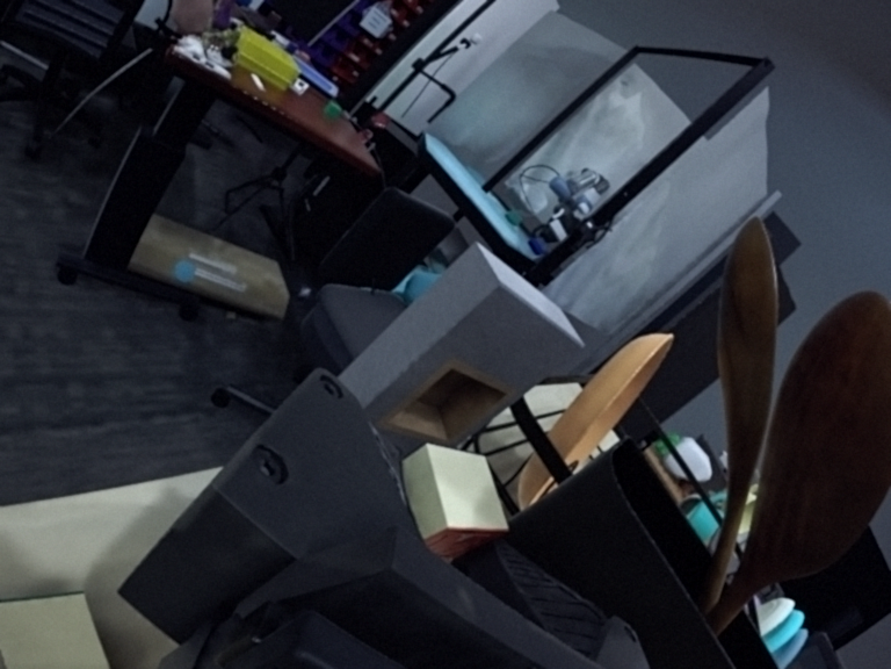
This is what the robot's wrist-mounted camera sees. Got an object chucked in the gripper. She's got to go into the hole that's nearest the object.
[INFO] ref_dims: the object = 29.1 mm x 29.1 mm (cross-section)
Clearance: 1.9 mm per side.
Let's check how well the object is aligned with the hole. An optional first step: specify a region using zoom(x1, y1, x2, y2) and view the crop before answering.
zoom(270, 290, 550, 570)
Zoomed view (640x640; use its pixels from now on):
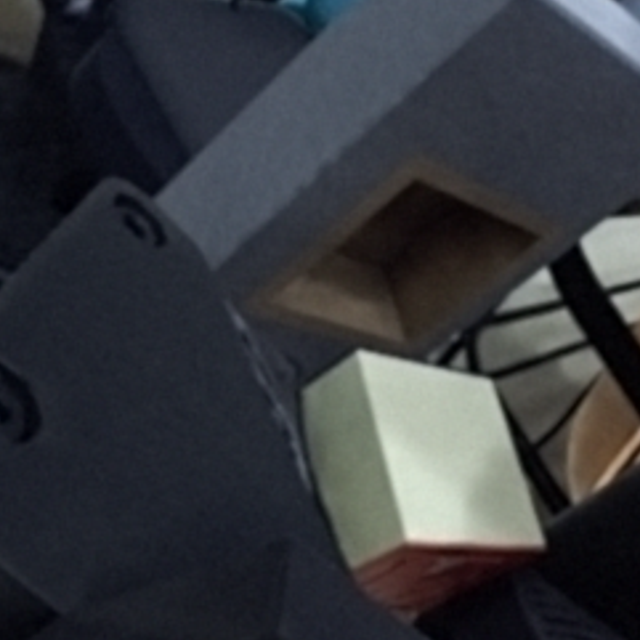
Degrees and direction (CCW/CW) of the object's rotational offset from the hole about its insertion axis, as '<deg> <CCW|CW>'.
3 CCW
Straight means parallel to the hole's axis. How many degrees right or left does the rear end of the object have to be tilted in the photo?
3° right.
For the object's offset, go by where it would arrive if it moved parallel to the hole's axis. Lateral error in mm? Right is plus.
-14.0 mm
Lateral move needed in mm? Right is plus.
14.0 mm
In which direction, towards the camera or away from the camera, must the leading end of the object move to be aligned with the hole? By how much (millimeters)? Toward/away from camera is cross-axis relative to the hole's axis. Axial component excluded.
Towards, 5.2 mm
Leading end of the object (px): [363, 405]
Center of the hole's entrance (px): [410, 269]
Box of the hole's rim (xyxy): [269, 177, 543, 343]
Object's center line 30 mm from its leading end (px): [410, 585]
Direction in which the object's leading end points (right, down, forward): [-0.24, -0.73, 0.64]
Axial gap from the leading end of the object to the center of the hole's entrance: 17.7 mm
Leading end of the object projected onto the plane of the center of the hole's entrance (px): [334, 313]
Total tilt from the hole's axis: 4 degrees
